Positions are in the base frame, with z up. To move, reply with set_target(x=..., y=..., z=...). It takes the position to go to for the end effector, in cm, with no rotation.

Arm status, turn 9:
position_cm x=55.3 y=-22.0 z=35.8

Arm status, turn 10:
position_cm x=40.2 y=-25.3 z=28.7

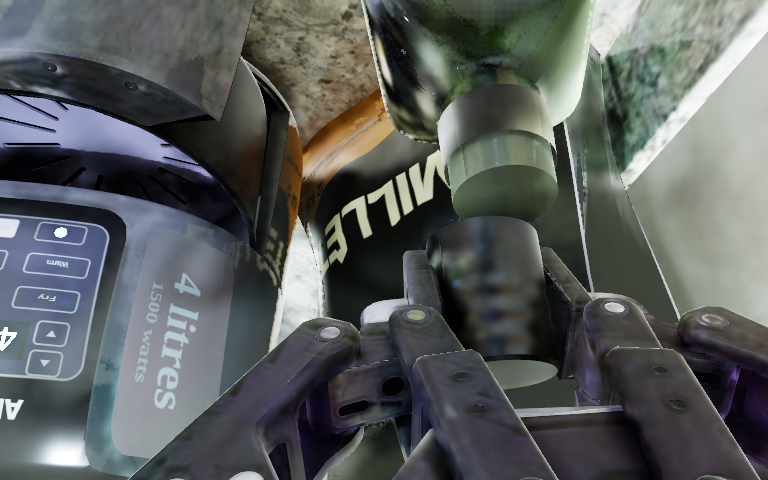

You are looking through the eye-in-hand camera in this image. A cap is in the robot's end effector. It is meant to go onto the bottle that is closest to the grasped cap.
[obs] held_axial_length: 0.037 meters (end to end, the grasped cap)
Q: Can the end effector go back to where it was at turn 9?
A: set_target(x=55.3, y=-22.0, z=35.8)
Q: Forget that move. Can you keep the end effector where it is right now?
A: set_target(x=40.2, y=-25.3, z=28.7)
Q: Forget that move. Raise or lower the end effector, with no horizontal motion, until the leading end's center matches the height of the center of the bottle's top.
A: set_target(x=40.2, y=-25.3, z=28.2)
